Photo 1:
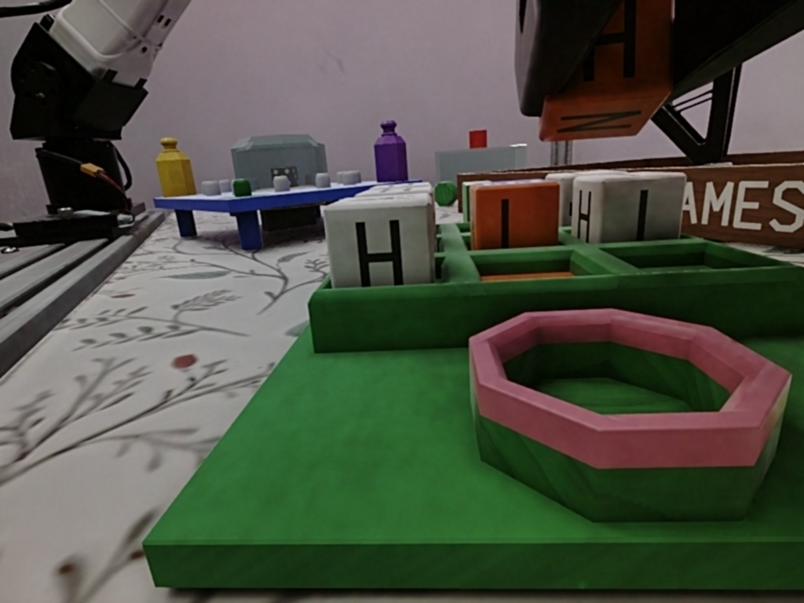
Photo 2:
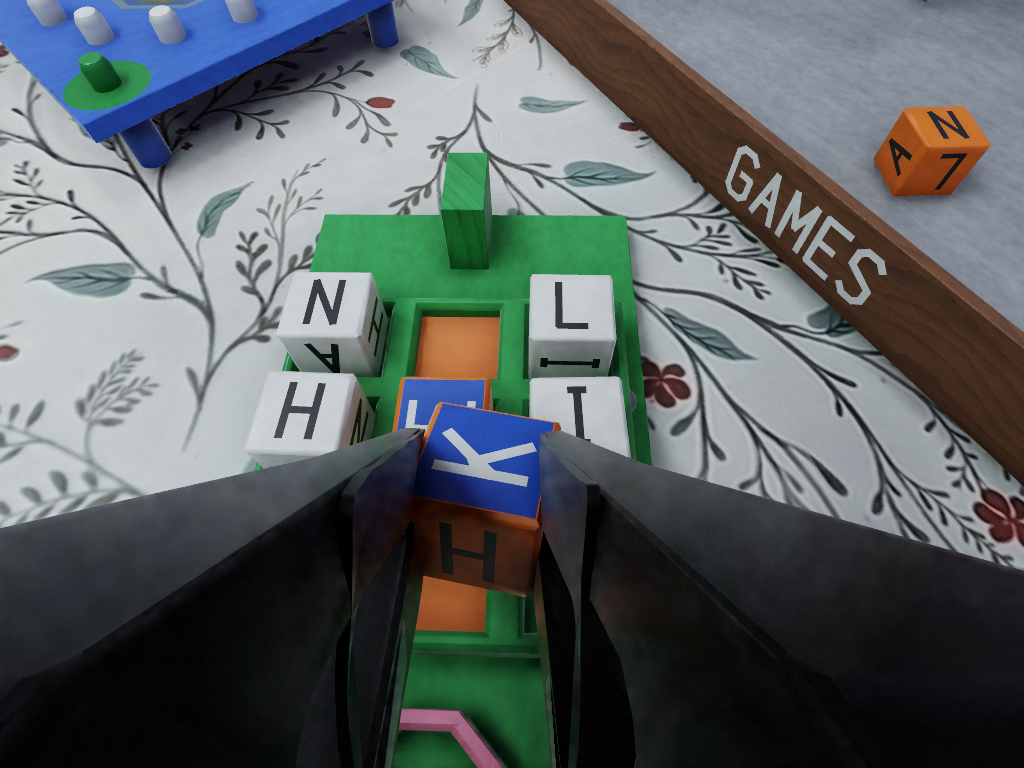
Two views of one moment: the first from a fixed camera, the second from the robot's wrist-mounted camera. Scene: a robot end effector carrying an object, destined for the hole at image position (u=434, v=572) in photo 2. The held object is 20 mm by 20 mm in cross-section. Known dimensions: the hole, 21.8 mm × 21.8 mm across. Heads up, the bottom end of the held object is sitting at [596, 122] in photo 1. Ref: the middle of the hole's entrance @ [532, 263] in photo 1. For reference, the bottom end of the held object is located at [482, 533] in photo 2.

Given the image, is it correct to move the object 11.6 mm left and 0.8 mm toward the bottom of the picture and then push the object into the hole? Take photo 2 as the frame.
No. Tilt the object's back end 4.0 degrees left and 16.7 degrees toward the bottom of the picture, pivoting on its bottom. Twist it 9.7 degrees counterclockwise, as seen from its back end. Then make that move, and slide it straight in.
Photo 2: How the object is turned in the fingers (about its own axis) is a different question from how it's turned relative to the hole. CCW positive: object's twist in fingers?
-11.9°
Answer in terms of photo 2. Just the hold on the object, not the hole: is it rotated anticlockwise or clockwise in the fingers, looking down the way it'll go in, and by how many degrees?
Clockwise, 11.9°
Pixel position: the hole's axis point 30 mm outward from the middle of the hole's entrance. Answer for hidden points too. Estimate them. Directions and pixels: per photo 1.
[535, 106]
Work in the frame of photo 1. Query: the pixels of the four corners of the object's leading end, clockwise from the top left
[545, 104], [675, 93], [639, 137], [538, 144]
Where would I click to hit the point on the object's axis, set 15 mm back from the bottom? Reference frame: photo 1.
[598, 42]
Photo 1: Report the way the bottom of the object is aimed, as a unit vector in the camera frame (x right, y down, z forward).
[-0.01, 1.00, 0.01]
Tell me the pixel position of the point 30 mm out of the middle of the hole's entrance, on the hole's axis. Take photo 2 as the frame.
[409, 532]
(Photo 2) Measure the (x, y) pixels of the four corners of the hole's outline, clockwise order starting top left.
[386, 515], [493, 518], [488, 635], [370, 632]
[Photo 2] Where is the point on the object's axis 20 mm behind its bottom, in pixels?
[485, 455]
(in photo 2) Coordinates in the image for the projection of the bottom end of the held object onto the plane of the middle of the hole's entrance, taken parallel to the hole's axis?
[491, 568]
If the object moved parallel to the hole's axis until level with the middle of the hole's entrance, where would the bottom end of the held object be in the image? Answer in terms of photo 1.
[588, 259]
